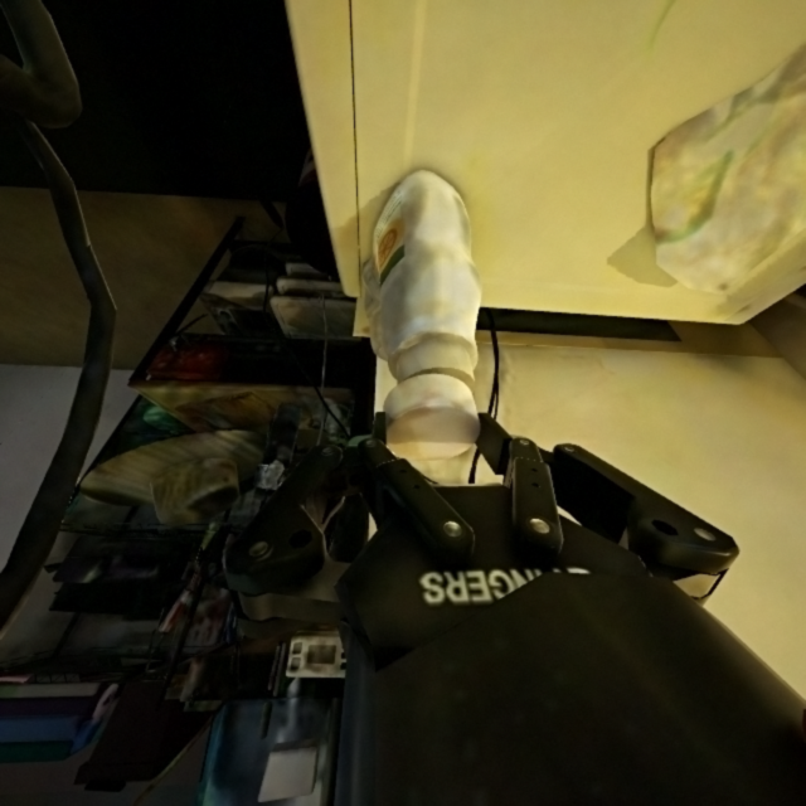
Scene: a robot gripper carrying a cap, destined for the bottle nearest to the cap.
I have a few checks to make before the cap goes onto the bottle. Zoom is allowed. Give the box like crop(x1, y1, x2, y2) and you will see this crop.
crop(340, 320, 520, 500)
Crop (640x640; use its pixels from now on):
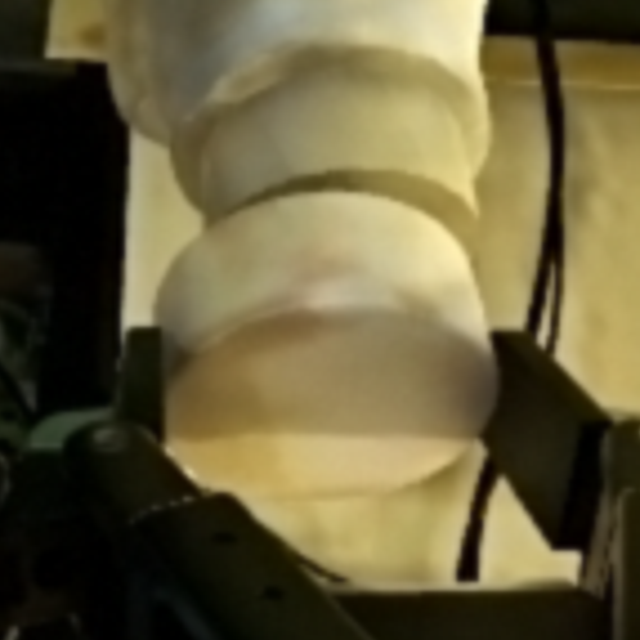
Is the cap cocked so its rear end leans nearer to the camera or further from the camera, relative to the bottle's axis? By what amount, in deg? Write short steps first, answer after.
If it were straight, the cap would be seen about 60° from end-on
It's seen about 49° from end-on
Its rear end leans 60 - 49 = 11° nearer to the camera, so its leading end points further from the camera
=> Nearer, 11°
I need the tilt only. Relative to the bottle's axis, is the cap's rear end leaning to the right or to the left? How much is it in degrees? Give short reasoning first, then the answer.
Leading end at (311, 307)
20 mm back along its center line: (323, 389)
If it were straight, that would be at (320, 400)
The difference has a component of 4.6 px to the right
At about 5.5 px/mm, that's 4.6 / 5.5 = 0.8 mm
Its rear end leans asin(0.8 / 20) = 2° that way, so its leading end points to the left
=> Right, 2°
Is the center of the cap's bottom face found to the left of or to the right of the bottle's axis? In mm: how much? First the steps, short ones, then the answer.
Leading end at (311, 307), bottle at (341, 255)
Gap along the axis ≈ 11.4 mm
Pushed straight on, it lands at (307, 258)
Its miss has a component of 34.4 px to the left
Scale that way ≈ 4.99 px/mm
Offset = 34.4 / 4.99 = 6.9 mm
=> Left, 6.9 mm
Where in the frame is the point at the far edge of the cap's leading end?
(324, 398)
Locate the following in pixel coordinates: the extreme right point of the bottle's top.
(482, 240)
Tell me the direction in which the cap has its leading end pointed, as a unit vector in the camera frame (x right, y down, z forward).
[-0.04, -0.73, 0.68]
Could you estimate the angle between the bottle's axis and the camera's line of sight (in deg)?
57°
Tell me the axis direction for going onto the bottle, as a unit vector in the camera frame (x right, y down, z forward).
[-0.03, -0.85, 0.52]
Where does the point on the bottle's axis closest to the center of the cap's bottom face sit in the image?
(347, 304)
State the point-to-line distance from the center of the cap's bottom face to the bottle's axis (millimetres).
6.9 mm
